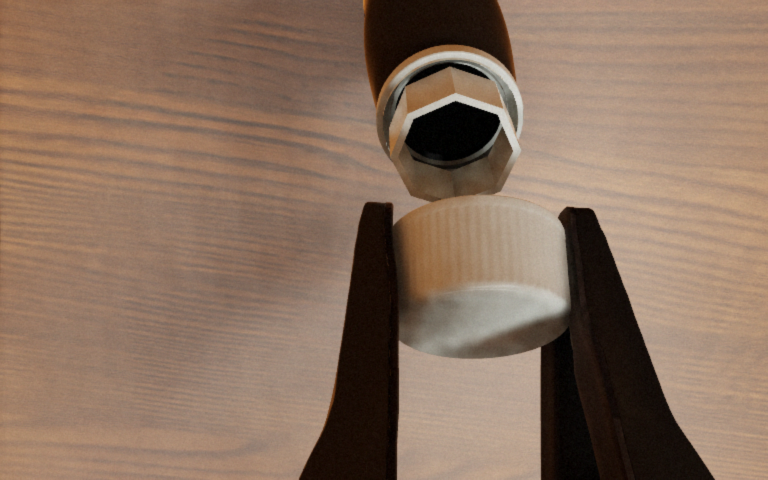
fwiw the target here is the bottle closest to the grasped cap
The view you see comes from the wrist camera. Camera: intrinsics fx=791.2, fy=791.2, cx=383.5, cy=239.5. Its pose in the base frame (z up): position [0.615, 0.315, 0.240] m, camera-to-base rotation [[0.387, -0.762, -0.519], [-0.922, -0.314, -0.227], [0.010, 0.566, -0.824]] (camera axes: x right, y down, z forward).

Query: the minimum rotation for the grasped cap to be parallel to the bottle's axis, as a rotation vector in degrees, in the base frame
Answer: [-9, 24, 0]

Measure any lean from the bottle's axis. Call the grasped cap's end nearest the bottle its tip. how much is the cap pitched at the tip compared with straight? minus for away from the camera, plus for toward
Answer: +25.1°

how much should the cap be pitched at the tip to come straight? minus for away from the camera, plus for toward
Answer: -25.1°
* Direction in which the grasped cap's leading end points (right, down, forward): [0.00, -0.87, 0.50]
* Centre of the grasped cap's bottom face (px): (474, 242)
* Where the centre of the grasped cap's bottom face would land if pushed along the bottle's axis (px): (462, 176)

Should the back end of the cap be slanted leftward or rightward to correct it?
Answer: It should be slanted rightward.
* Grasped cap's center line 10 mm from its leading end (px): (477, 295)

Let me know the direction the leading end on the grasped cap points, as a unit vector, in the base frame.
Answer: [0.40, 0.16, -0.90]
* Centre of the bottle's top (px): (455, 153)

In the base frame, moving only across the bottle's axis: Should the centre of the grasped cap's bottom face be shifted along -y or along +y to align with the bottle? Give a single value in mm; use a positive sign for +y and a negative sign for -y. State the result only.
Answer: 3.3

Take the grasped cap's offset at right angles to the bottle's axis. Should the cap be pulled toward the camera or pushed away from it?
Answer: pulled

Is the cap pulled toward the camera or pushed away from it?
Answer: pushed
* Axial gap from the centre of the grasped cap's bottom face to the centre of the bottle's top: 22.2 mm
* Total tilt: 25.7°
